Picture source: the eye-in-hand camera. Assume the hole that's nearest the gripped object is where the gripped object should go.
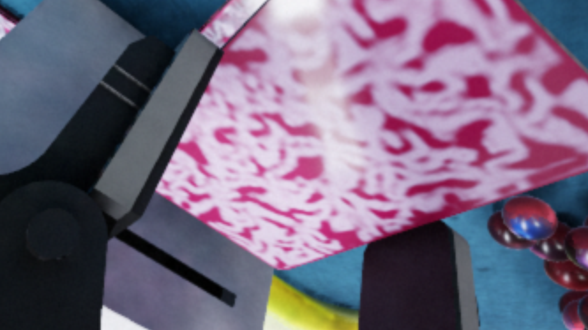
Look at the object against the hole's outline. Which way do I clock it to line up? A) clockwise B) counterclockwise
B

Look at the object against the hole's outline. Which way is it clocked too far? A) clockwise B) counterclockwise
A

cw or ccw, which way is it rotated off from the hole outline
cw

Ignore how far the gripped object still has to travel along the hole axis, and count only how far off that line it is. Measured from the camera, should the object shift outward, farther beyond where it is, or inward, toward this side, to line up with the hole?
Inward

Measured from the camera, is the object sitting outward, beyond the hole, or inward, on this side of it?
Outward

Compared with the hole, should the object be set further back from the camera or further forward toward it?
Further forward

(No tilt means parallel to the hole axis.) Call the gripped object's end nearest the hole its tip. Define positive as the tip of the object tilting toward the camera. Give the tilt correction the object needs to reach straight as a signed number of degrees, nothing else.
3
